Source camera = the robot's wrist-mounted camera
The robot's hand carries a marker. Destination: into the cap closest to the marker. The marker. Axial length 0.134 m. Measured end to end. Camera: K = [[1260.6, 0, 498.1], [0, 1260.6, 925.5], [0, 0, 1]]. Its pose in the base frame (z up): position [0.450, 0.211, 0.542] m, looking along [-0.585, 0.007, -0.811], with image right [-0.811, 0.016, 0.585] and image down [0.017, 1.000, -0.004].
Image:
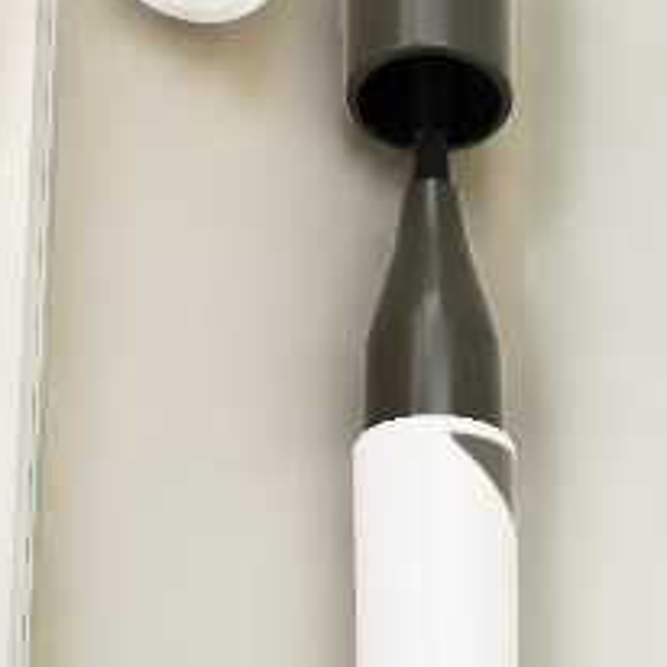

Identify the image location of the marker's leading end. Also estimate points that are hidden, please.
(430, 128)
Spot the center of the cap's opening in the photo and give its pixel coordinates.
(429, 104)
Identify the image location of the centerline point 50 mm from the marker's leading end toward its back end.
(436, 591)
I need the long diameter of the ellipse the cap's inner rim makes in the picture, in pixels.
144 px
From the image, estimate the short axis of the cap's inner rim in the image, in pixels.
92 px
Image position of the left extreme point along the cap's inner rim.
(357, 102)
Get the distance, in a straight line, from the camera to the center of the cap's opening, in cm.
15.9 cm
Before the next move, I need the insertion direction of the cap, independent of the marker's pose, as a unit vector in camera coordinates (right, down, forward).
[-0.01, -1.00, -0.01]
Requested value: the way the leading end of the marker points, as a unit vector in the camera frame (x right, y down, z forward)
[-0.01, -1.00, 0.01]
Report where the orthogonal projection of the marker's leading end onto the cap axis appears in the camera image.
(429, 111)
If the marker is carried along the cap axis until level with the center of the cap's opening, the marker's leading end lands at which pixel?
(430, 120)
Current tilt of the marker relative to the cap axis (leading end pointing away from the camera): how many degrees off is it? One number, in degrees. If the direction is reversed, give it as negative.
+1
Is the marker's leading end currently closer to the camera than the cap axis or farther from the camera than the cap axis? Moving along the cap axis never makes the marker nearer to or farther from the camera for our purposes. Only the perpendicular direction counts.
farther
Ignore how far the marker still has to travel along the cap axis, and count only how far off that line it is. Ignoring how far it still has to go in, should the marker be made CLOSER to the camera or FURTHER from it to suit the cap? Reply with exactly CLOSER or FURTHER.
CLOSER
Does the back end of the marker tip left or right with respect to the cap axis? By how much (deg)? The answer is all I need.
0°
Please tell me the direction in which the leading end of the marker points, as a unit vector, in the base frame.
[-0.01, -1.00, -0.01]
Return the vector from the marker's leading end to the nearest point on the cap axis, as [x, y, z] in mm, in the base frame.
[1.6, 0.0, 2.4]
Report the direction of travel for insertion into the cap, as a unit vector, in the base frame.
[0.00, -1.00, 0.00]
